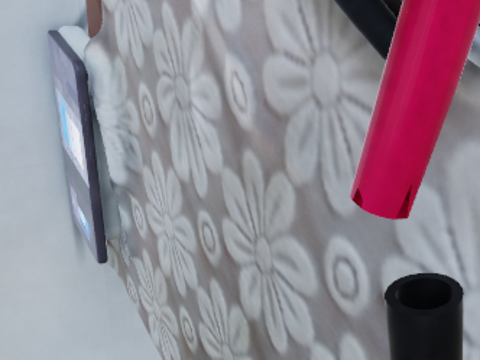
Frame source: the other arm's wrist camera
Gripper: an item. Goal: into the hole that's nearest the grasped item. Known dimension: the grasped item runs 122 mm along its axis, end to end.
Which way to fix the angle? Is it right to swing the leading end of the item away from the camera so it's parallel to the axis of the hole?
no
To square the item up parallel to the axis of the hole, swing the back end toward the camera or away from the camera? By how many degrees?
away, 3 deg
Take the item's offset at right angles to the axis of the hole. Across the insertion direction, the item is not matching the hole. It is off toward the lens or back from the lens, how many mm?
Toward the lens, 2.6 mm.
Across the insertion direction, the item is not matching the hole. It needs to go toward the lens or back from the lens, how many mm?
Back from the lens, 2.6 mm.
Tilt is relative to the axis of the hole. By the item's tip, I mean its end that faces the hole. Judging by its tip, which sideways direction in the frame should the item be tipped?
Right
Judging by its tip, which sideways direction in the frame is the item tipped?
Left
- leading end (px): (382, 202)
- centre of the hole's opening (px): (425, 293)
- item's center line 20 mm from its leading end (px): (439, 21)
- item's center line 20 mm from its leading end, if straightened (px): (369, 10)
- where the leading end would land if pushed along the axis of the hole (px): (389, 306)
